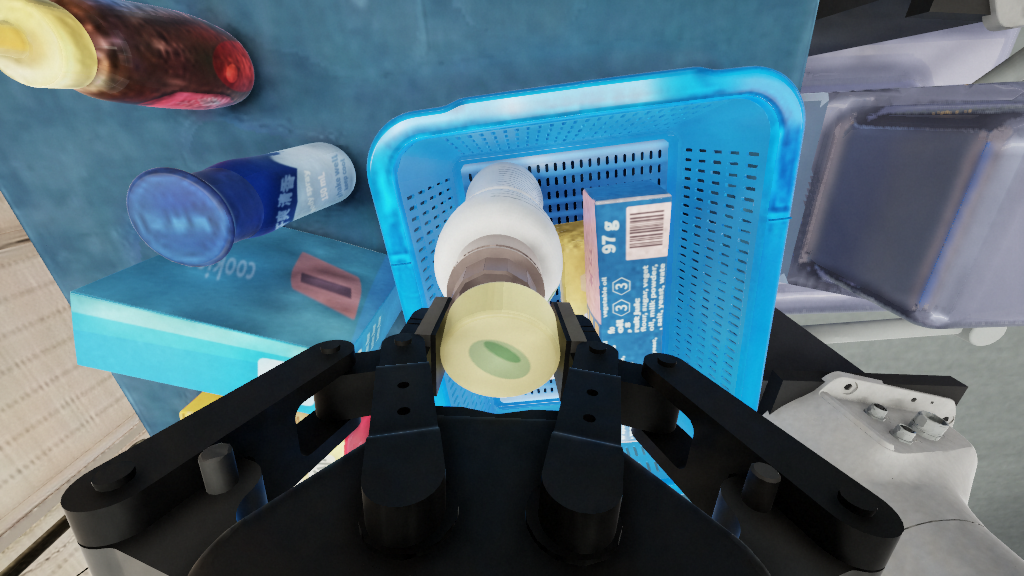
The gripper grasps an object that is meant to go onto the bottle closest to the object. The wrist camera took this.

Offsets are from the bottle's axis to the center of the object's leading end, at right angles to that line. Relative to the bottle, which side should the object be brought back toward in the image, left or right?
Left
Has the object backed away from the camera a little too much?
Yes
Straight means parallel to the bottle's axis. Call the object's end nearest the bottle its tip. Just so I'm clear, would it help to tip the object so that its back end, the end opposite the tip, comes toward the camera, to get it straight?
Yes
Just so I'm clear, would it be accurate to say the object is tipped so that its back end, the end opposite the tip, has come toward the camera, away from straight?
No
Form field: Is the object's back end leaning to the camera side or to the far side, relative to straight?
The back end leans 11° to the far side.
